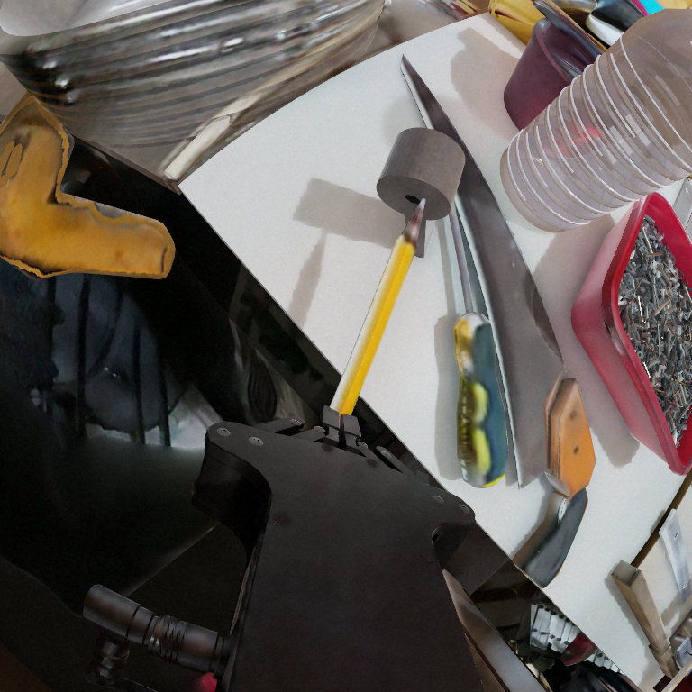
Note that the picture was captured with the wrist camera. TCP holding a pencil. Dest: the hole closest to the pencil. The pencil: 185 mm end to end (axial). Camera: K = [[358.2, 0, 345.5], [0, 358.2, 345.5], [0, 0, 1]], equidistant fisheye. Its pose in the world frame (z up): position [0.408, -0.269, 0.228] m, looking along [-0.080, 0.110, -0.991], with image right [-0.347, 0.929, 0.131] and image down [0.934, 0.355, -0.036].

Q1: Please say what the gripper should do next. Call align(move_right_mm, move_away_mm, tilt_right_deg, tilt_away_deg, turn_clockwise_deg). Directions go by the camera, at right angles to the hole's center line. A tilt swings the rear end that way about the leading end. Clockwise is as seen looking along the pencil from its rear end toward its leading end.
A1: align(-5.0, 5.6, 2, -6, 0)

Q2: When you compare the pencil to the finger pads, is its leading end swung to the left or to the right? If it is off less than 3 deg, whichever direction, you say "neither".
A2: neither

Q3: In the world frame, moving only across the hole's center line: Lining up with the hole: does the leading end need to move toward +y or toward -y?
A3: -y

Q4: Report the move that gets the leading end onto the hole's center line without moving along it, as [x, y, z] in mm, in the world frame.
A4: [0.0, -4.0, -6.3]

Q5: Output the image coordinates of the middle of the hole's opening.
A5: (412, 199)

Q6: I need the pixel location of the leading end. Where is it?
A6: (423, 198)

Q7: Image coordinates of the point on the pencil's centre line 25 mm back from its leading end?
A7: (406, 243)

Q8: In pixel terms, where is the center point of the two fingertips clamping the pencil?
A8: (333, 425)

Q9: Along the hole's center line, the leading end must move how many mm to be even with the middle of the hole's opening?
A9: 0.8 mm

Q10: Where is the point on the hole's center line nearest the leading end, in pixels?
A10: (412, 200)

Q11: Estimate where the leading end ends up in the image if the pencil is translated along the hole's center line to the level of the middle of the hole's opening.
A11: (424, 197)

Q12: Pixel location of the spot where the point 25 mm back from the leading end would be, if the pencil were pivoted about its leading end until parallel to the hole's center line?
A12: (409, 242)
